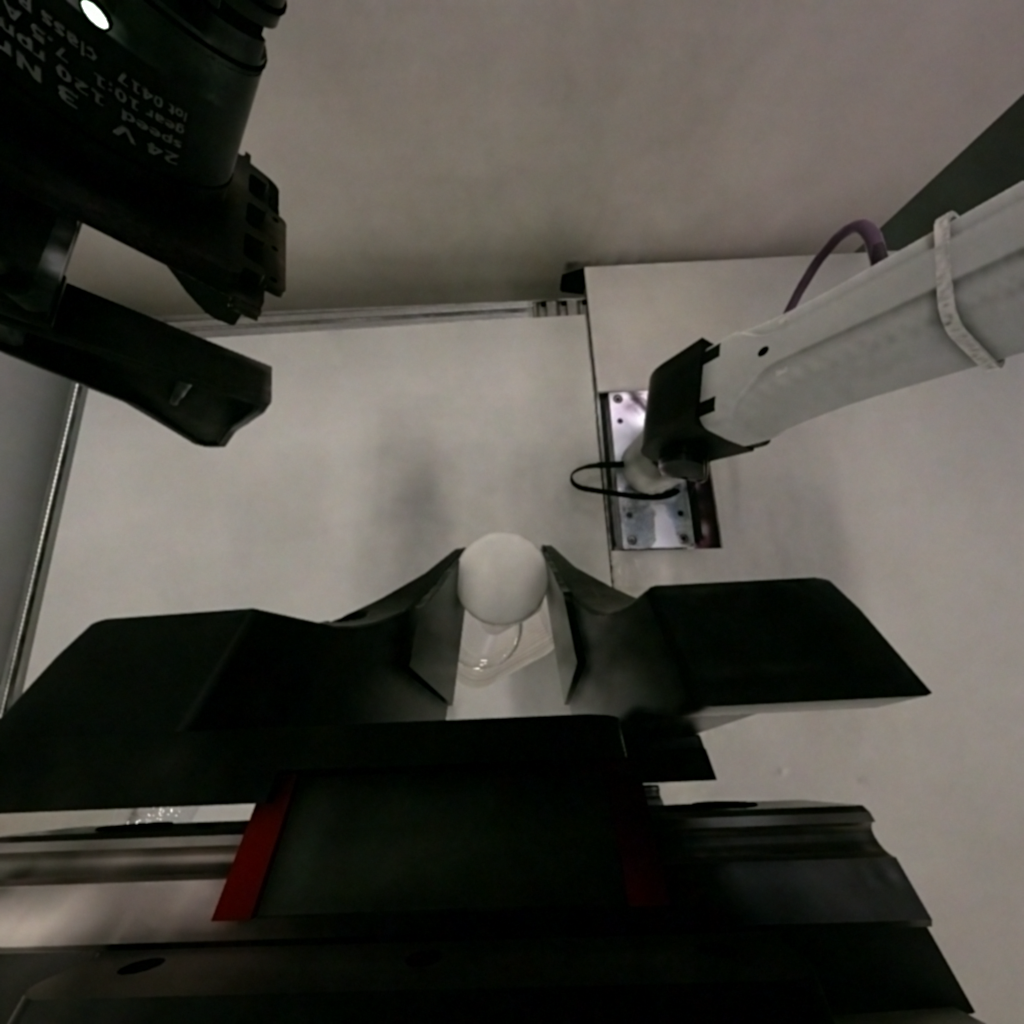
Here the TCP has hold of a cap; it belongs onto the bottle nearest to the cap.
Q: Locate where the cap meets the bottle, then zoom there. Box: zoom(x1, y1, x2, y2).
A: zoom(330, 440, 620, 730)
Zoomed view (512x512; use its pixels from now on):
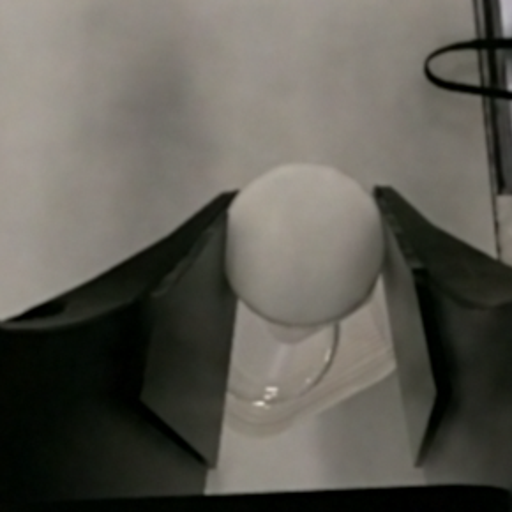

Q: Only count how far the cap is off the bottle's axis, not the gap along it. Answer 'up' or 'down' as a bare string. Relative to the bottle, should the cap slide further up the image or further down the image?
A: down

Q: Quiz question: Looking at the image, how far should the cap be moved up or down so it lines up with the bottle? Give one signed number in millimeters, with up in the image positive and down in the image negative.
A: -23.1 mm

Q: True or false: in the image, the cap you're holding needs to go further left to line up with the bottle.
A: True

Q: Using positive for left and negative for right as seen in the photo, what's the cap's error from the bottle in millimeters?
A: -11.7 mm

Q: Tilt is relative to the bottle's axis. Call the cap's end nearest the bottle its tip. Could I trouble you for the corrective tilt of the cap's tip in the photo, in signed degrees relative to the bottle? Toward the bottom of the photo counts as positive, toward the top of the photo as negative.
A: -13°
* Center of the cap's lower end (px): x=305, y=247
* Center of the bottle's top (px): x=262, y=337
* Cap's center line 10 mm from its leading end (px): x=302, y=240
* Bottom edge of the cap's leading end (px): x=303, y=330
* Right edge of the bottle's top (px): x=329, y=337

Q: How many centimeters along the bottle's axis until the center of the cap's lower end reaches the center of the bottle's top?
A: Can't tell exactly when looking along the axis: about 0.00 to 1.60 cm. A side view would help.
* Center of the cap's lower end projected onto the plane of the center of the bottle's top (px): x=307, y=246
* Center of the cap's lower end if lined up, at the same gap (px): x=257, y=343
